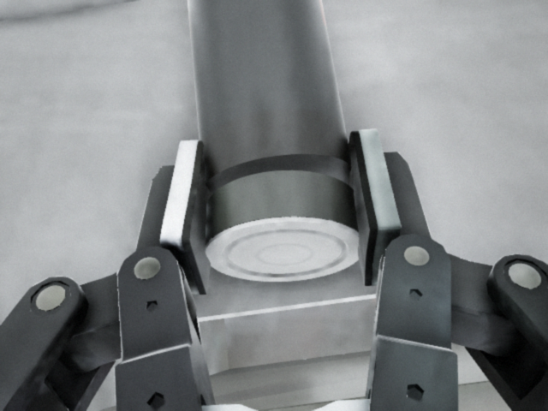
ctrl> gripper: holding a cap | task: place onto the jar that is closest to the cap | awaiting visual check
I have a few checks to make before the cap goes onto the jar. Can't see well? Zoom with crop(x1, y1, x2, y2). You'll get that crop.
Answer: crop(80, 80, 400, 400)
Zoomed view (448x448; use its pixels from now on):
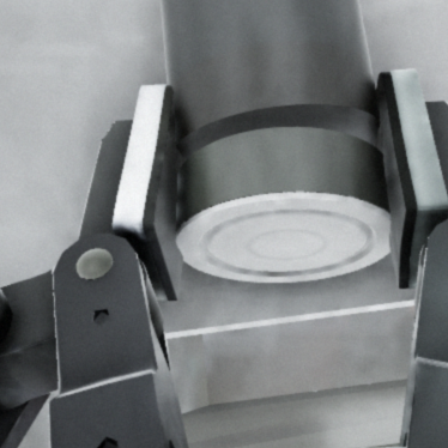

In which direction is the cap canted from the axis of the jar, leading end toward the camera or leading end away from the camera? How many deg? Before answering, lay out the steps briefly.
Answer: Leading end at [283, 183]
10 mm back along its center line: [286, 231]
If it were straight, that would be at [290, 234]
The difference has a component of 2.1 px toward the camera
At about 1.1 px/mm, that's 2.1 / 1.1 = 1.9 mm
Its back end leans asin(1.9 / 10) = 11° that way, so its leading end points away from the camera
Answer: away, 11 degrees

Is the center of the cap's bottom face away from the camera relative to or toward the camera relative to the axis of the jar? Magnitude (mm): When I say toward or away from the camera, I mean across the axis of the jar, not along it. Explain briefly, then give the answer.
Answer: Leading end at [283, 183], jar at [278, 147]
Gap along the axis ≈ 7.2 mm
Pushed straight on, it lands at [279, 148]
Its miss has a component of 1.1 px away from the camera
Scale that way ≈ 1.69 px/mm
Offset = 1.1 / 1.69 = 0.7 mm
Answer: away, 0.7 mm

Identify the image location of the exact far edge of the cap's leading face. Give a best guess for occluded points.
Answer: [288, 225]

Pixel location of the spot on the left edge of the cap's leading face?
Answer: [178, 191]

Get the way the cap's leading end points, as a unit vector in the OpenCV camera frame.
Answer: [-0.04, -0.88, 0.46]

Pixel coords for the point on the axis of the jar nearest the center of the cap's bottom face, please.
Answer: [283, 182]

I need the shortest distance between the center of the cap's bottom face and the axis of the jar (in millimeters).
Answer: 0.7 mm

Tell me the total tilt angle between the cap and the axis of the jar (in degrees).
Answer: 12 degrees
